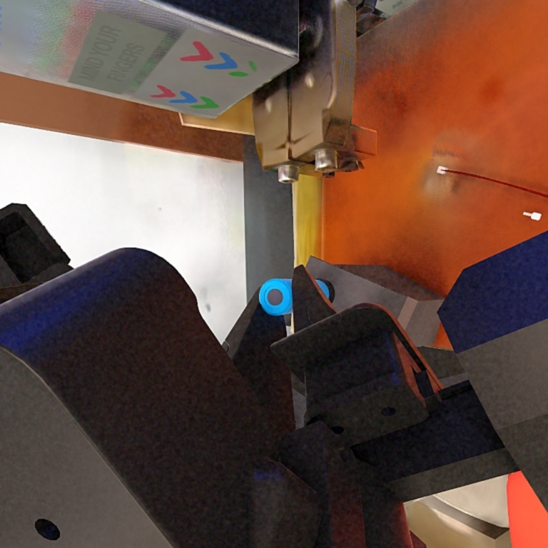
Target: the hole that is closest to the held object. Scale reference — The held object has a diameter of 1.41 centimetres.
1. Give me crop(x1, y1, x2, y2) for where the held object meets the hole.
crop(240, 250, 350, 360)
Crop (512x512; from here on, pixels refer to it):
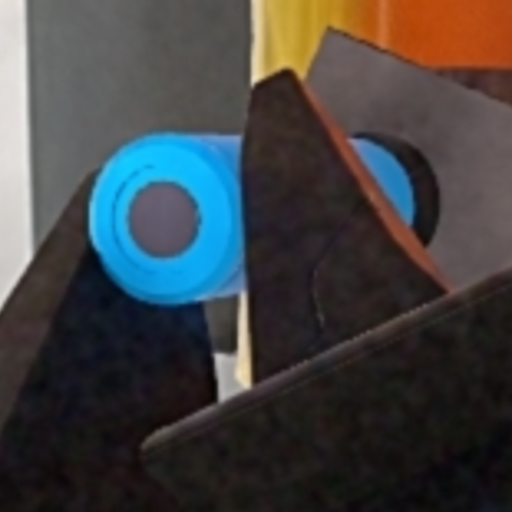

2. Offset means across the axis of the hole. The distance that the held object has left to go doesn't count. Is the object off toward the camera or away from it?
away

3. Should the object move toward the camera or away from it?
toward

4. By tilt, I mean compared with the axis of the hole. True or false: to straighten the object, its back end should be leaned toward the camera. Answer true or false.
false

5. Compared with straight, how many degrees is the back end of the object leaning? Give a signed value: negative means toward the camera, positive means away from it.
-4.4°

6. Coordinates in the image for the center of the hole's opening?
(370, 204)

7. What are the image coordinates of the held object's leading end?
(351, 204)

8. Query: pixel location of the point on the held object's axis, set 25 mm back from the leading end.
(268, 211)

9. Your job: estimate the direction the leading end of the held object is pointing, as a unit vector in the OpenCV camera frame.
[0.41, 0.02, 0.91]

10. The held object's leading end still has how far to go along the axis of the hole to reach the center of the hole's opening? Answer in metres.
0.004 m

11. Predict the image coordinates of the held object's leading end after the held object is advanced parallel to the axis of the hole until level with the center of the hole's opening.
(363, 207)
